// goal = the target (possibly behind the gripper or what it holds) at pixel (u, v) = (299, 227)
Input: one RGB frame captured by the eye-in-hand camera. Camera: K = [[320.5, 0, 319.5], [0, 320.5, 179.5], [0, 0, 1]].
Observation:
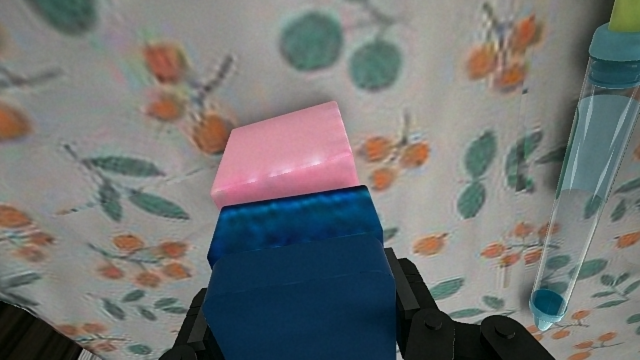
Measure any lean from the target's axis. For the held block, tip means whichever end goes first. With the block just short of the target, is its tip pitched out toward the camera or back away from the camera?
Back away from the camera
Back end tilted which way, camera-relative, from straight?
Toward the camera.
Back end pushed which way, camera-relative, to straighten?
Away from the camera.
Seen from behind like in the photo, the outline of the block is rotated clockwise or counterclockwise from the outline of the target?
clockwise
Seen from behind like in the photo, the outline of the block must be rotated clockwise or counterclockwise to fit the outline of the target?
counterclockwise
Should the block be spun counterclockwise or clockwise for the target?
Counterclockwise
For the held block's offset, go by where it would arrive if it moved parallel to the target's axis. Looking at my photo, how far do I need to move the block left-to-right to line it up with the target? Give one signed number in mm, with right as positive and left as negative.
-2 mm
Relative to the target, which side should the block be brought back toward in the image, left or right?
Left
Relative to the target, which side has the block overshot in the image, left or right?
Right
